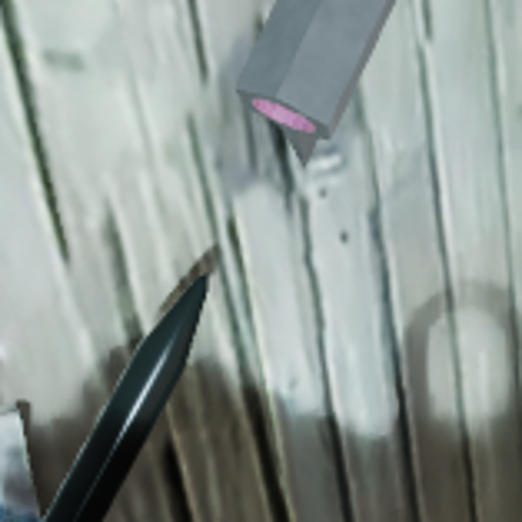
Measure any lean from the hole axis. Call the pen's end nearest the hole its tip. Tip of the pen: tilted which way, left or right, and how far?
3° to the right

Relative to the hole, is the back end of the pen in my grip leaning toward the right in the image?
No

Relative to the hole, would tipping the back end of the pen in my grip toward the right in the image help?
Yes
